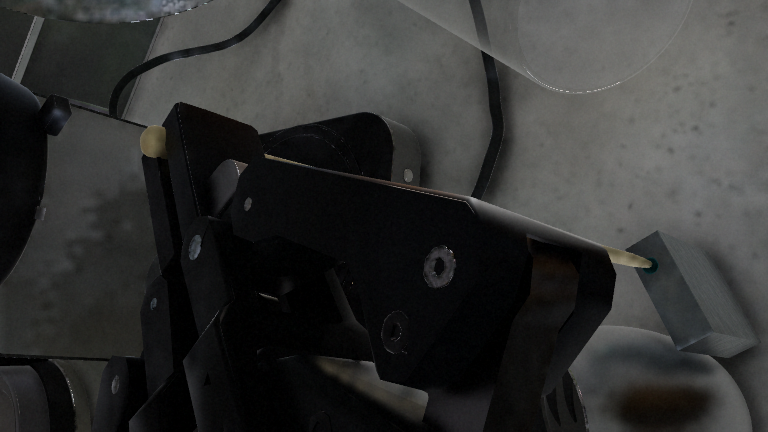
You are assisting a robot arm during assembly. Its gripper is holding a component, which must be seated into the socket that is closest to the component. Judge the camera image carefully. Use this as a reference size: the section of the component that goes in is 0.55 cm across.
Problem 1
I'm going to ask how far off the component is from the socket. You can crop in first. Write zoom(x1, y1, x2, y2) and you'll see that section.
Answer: zoom(610, 220, 710, 320)
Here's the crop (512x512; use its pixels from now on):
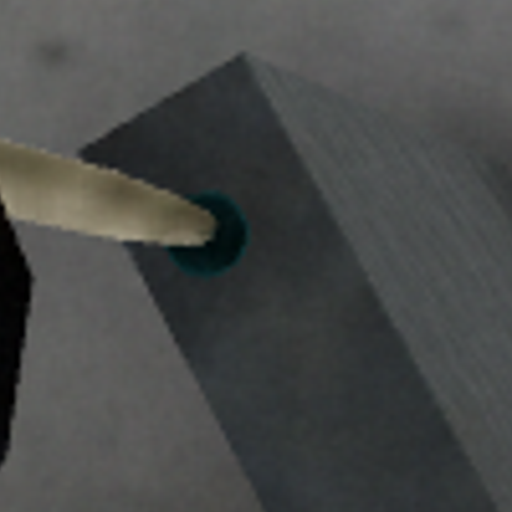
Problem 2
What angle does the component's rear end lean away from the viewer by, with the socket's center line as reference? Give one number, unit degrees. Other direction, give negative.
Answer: 5
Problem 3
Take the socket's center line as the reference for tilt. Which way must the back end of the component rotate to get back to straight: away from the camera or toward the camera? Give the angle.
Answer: Toward the camera, 5°
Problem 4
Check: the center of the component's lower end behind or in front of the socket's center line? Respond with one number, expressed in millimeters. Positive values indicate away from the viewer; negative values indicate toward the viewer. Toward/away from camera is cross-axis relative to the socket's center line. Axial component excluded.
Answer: 0
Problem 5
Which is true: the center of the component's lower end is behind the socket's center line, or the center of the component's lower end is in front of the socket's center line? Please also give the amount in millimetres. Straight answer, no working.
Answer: 0 mm
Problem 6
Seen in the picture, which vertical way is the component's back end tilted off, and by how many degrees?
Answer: Down, 2°
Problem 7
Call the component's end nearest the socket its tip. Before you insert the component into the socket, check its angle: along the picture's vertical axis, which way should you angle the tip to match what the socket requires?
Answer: Down
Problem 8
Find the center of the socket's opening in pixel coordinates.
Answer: (206, 234)
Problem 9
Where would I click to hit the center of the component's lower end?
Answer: (205, 228)
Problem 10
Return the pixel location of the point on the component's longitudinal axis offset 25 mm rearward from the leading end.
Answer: (44, 188)
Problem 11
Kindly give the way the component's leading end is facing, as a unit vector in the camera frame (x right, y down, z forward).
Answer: [0.73, 0.16, 0.67]
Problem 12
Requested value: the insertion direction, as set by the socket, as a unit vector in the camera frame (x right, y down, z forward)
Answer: [0.66, 0.18, 0.73]
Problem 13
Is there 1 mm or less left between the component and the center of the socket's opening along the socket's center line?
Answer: Yes
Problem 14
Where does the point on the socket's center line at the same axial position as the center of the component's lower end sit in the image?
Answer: (202, 233)
